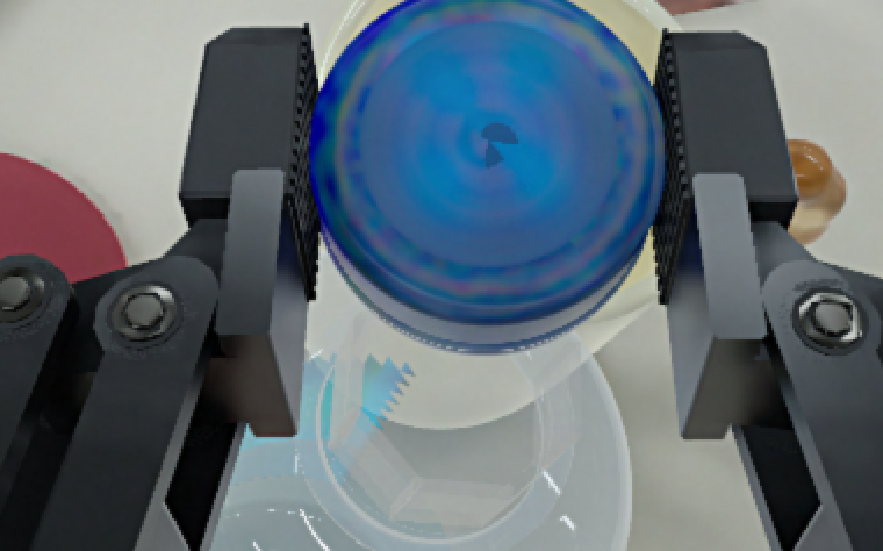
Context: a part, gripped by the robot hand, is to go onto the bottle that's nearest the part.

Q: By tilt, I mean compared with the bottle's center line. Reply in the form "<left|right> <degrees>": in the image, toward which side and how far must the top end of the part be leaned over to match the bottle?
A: right 12
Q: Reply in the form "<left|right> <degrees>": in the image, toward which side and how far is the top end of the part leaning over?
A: left 12
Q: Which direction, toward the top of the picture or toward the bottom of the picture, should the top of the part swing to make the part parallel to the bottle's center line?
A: Up
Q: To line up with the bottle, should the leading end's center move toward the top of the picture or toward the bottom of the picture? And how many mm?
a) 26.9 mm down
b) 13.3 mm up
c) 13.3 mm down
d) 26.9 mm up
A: c
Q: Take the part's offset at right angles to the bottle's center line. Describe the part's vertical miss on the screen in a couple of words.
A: Too far up
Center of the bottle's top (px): x=468, y=376
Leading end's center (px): x=482, y=195
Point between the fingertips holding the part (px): x=485, y=71
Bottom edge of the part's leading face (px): x=483, y=357
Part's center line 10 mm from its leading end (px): x=486, y=165
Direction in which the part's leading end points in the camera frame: [-0.01, 0.29, 0.96]
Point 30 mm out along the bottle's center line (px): x=552, y=265
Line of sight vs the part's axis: 16°
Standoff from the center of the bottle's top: 15.1 mm
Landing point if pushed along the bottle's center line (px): x=448, y=255
